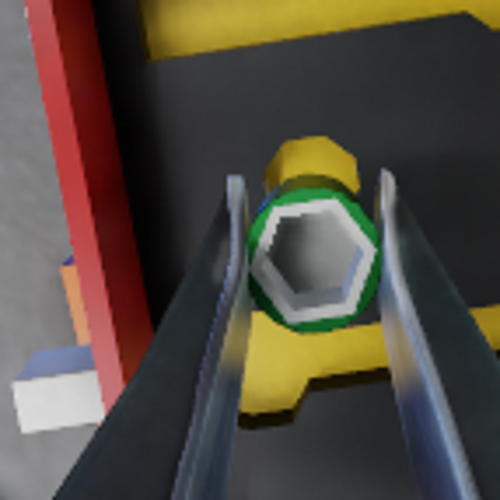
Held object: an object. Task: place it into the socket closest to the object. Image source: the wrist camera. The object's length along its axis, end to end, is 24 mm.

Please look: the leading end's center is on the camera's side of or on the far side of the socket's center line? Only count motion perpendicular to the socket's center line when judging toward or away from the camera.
Camera's side
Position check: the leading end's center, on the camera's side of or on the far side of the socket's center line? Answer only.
Camera's side
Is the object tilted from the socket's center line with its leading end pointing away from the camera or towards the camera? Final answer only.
Away
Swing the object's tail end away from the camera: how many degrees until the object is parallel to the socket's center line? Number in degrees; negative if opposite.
+13
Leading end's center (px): (312, 230)
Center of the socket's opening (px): (311, 184)
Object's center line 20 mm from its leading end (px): (312, 254)
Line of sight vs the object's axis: 10 degrees
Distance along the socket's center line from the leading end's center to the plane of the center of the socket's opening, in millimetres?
Can't tell exactly at this size: roughly 27 to 44 mm. A closer look would help.
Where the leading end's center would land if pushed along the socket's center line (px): (311, 170)
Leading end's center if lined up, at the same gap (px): (312, 249)
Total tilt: 13 degrees
